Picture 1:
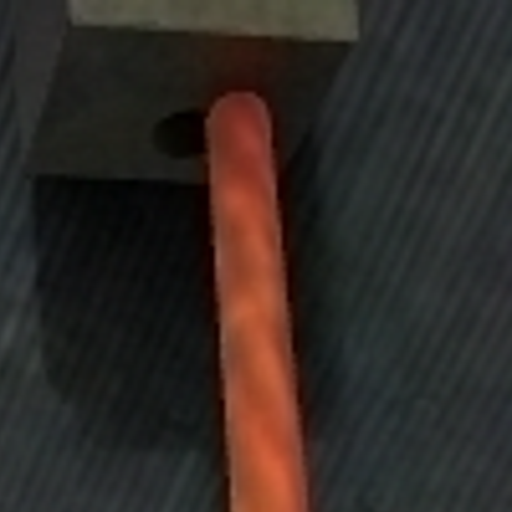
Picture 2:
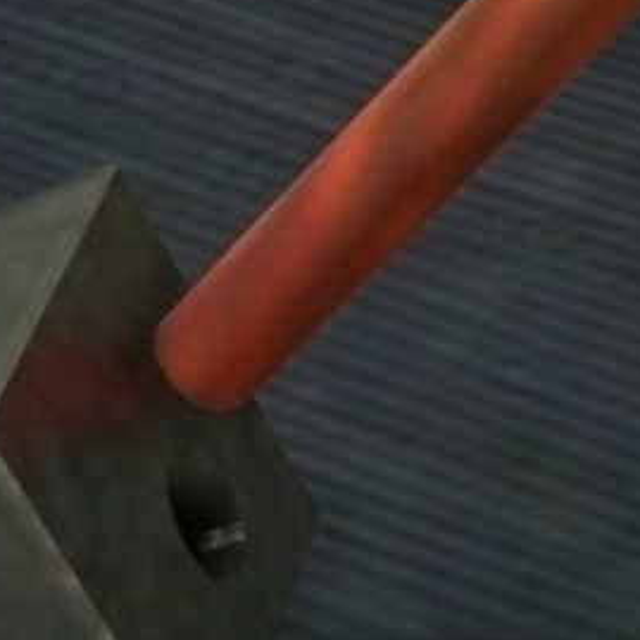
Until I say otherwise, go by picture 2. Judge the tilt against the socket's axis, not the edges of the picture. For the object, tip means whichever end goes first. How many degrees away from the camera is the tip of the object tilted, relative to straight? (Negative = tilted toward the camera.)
18.4°
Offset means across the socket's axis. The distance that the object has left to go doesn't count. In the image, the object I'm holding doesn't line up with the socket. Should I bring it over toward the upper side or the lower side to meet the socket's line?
lower
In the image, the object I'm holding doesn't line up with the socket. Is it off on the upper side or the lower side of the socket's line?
upper
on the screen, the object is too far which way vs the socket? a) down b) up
b
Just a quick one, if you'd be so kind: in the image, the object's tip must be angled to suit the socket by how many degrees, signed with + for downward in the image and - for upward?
-18.7°
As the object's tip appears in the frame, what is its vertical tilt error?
Tip tilted down
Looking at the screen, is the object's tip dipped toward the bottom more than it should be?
Yes
